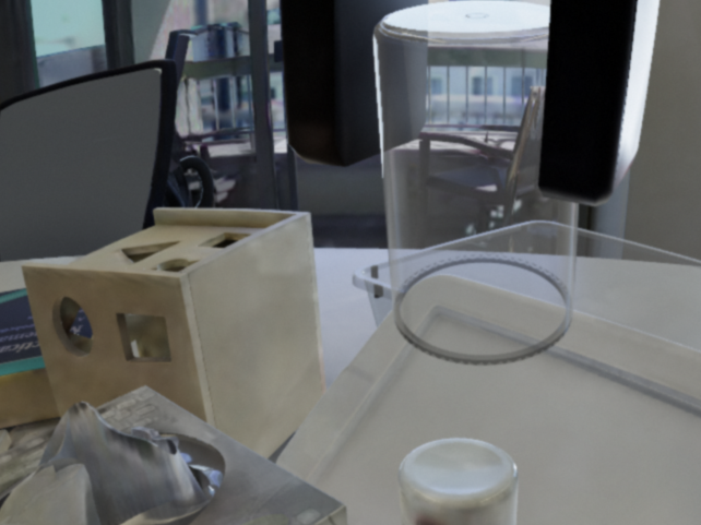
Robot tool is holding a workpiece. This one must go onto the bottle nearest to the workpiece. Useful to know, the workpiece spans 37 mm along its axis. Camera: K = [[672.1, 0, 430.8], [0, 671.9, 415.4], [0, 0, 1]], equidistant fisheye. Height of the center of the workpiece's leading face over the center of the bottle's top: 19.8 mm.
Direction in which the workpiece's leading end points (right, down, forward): [0.06, 0.70, 0.71]

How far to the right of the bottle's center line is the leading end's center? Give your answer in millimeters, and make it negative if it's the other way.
3

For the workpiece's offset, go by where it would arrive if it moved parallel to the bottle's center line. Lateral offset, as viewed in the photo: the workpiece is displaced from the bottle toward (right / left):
Right

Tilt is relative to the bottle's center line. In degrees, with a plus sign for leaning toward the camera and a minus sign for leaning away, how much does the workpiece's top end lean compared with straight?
+15°

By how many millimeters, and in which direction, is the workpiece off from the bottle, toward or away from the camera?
7 mm away from the camera
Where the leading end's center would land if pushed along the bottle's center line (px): [479, 437]
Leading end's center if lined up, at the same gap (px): [460, 328]
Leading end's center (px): [483, 306]
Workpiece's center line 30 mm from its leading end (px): [478, 78]
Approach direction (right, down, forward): [0.01, 0.86, 0.51]
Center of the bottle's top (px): [458, 466]
